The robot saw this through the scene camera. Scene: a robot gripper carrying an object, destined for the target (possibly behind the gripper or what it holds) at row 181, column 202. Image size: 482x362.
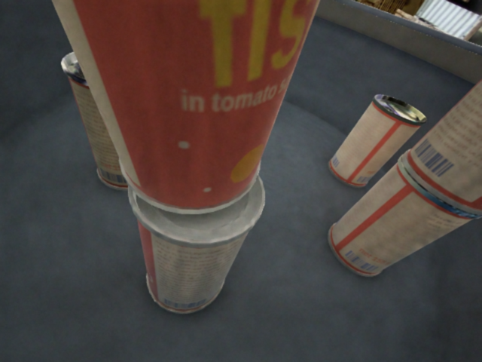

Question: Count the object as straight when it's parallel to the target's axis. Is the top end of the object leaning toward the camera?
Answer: Yes
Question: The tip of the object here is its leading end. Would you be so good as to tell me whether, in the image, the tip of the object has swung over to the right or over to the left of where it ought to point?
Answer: It has swung 4.0° over to the right.
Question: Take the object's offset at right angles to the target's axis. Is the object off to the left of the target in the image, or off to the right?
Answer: It's off to the left.
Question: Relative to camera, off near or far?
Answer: Far
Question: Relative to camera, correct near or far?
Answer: Near
